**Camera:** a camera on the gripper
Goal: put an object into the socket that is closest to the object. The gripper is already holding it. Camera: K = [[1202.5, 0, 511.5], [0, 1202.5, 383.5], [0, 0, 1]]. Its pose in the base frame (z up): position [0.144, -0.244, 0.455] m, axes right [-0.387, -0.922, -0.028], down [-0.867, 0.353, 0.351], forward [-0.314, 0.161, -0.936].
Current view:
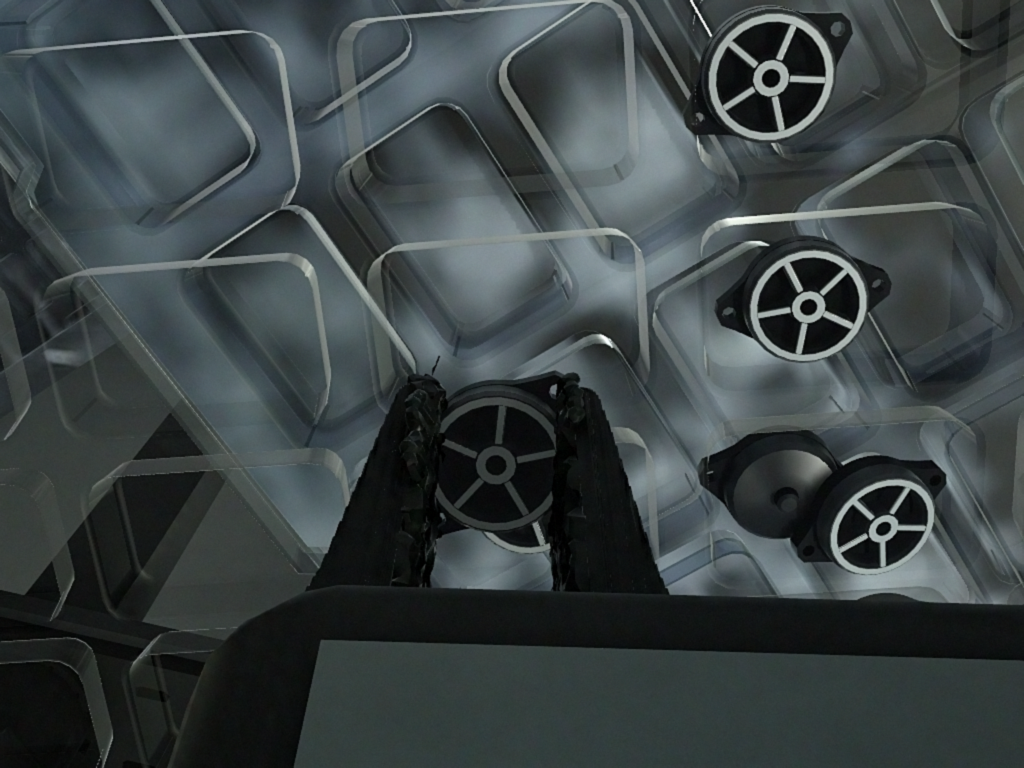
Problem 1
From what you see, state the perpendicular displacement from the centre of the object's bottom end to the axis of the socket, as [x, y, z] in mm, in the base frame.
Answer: [6.7, -3.6, 0.0]

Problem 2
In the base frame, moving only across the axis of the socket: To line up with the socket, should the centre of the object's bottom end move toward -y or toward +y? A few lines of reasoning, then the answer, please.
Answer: Move to the right ≈ 0.0 mm, along [-0.47, -0.88, 0.00]
Move further from the camera ≈ -7.6 mm, along [-0.88, 0.47, 0.00]
y: 0.0 × -0.88 + -7.6 × 0.47 = -3.6 mm
=> -y

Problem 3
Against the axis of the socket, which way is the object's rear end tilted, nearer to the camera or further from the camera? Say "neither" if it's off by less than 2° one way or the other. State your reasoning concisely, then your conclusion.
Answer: If it were straight, the object would be seen about 24° from end-on
It's seen about 16° from end-on
Its rear end leans 24 - 16 = 8° nearer to the camera, so its leading end points further from the camera
=> nearer

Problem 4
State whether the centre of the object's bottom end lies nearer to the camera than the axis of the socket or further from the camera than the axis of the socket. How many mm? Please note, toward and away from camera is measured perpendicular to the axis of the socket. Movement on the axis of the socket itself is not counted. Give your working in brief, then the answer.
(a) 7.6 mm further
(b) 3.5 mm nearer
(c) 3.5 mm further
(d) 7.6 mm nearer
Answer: Leading end at (497, 450), socket at (509, 328)
Gap along the axis ≈ 28.2 mm
Pushed straight in, it lands at (504, 376)
Its miss has a component of 47.5 px further from the camera
Scale that way ≈ 6.24 px/mm
Offset = 47.5 / 6.24 = 7.6 mm
=> a

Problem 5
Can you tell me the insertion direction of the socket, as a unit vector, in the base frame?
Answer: [0.00, 0.00, -1.00]

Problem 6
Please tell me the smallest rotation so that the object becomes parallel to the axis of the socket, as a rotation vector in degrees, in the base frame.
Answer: [-4, -7, 0]
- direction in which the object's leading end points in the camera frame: [0.02, -0.22, 0.98]
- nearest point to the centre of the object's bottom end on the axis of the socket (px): (502, 396)
